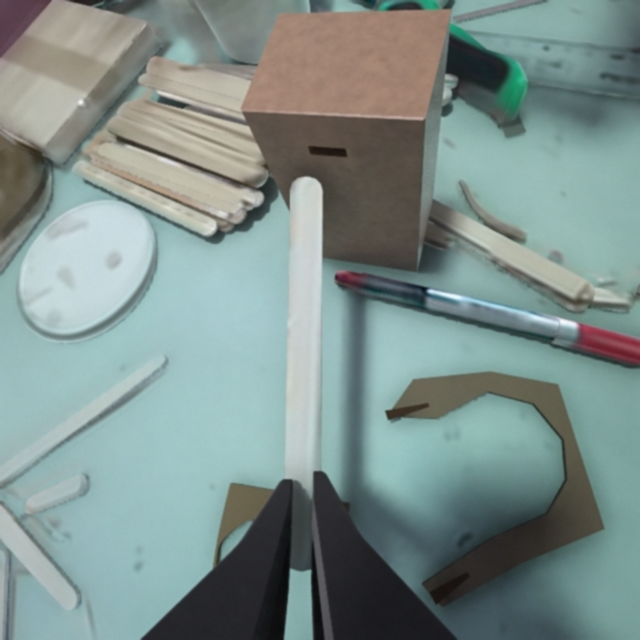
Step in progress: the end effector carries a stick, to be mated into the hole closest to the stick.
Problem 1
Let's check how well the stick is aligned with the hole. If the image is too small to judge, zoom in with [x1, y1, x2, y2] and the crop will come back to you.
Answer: [190, 120, 400, 330]
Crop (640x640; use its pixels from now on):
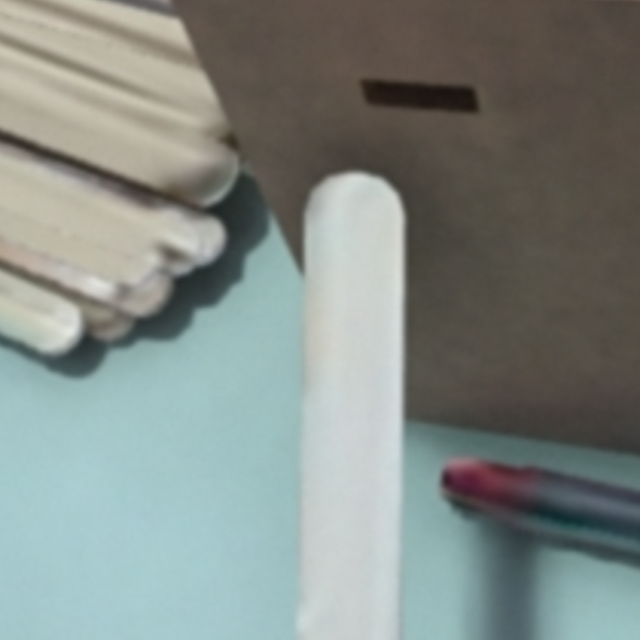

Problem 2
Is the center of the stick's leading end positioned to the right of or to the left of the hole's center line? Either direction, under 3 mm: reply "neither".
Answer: Left

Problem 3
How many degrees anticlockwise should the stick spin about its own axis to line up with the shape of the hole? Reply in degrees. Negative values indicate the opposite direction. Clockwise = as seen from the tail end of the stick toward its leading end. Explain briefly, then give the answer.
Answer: Across its leading end, its midline runs from (319, 175) to (390, 177)
Matched to the hole, that would run from (320, 180) to (389, 172)
So it's rolled about 14° clockwise
Answer: 14

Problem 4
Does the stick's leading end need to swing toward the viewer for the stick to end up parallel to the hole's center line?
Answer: No

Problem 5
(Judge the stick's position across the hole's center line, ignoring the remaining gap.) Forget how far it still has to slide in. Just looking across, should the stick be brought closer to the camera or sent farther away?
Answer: closer

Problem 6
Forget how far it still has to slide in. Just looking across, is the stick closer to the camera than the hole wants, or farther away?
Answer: farther away

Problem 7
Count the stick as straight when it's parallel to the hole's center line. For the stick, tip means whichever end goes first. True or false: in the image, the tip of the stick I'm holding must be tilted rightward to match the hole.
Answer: True
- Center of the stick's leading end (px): (355, 176)
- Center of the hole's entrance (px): (419, 96)
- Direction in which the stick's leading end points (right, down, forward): [0.01, -0.98, 0.18]
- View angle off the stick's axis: 60 degrees
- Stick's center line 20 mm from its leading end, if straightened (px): (300, 344)
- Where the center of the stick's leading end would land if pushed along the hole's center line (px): (368, 134)
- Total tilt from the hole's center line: 16 degrees
